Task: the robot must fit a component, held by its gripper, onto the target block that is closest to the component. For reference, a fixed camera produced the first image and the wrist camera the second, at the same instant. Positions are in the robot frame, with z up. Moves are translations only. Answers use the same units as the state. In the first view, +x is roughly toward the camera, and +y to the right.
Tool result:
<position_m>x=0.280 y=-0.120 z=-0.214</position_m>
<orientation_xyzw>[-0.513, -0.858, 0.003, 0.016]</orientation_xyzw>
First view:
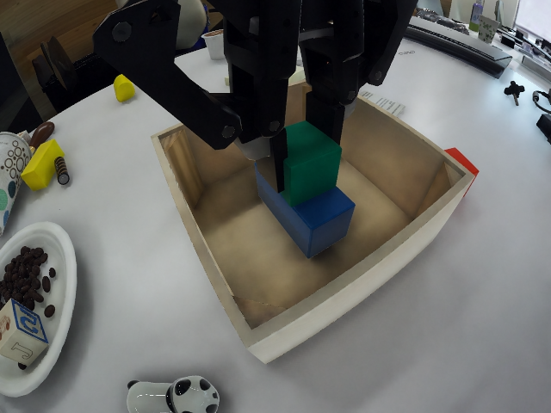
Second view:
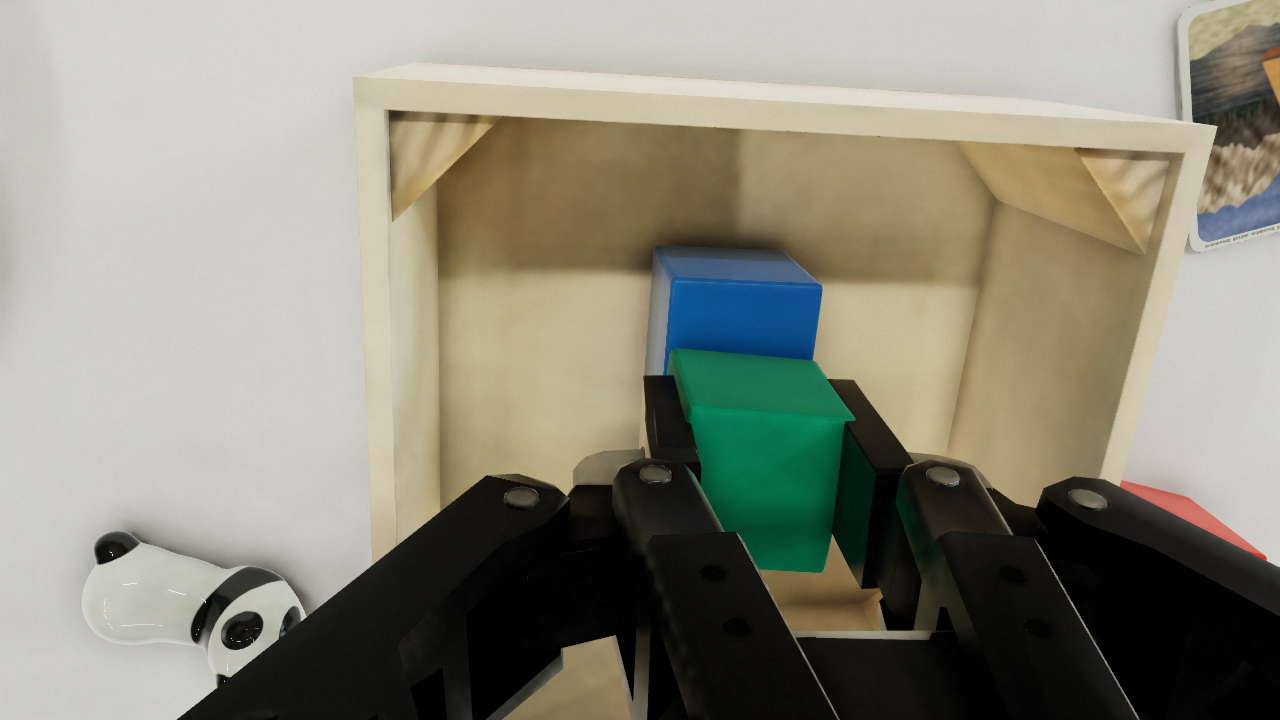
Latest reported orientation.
[-0.513, -0.858, 0.003, 0.016]
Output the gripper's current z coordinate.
-0.214
